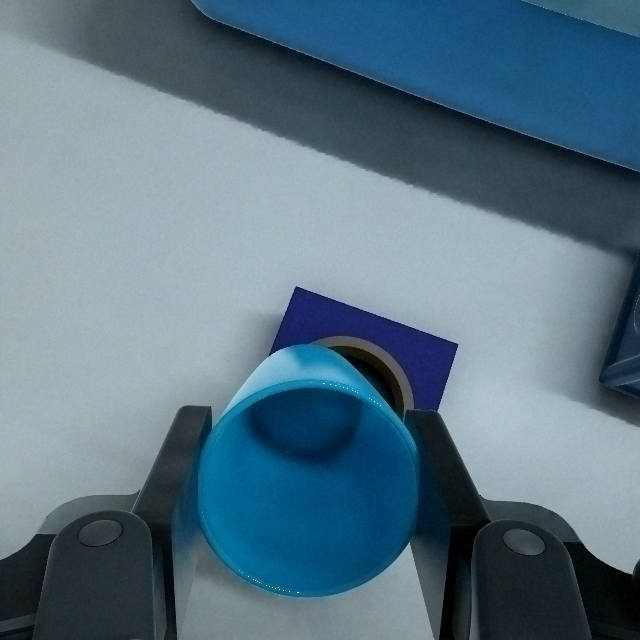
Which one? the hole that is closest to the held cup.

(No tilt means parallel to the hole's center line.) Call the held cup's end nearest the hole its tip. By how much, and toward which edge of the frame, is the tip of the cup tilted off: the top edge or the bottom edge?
23° toward the top edge
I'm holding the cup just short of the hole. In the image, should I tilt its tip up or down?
Down
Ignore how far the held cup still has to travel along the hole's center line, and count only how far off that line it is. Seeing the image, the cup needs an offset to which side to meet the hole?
The right
